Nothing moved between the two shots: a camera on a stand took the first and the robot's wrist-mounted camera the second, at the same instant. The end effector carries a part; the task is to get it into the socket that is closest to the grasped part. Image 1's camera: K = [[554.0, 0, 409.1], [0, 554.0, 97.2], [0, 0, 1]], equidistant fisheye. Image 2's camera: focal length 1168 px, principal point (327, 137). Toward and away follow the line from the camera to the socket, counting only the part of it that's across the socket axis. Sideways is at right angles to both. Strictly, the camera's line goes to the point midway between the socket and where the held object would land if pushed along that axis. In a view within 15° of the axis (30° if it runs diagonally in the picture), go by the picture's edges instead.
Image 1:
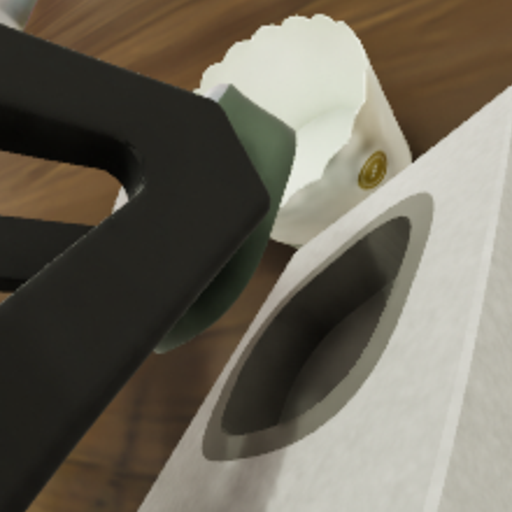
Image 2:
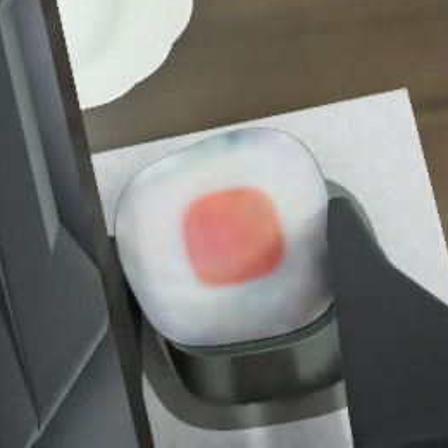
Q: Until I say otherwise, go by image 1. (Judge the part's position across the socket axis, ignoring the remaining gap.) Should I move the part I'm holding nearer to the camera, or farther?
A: I should move it nearer.
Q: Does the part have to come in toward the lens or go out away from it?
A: in
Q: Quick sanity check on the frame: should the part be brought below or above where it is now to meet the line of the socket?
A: Below
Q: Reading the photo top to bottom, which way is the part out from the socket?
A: Toward the top
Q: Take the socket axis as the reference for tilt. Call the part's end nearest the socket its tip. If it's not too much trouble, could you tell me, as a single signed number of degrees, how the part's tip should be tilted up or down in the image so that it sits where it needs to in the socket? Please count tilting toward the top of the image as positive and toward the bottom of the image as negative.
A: -10°
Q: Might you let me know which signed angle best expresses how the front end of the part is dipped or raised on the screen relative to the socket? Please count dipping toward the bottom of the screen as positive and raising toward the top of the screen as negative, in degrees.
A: -10°
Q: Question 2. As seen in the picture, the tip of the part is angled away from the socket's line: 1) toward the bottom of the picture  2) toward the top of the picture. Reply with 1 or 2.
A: 2
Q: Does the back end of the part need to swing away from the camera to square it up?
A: Yes
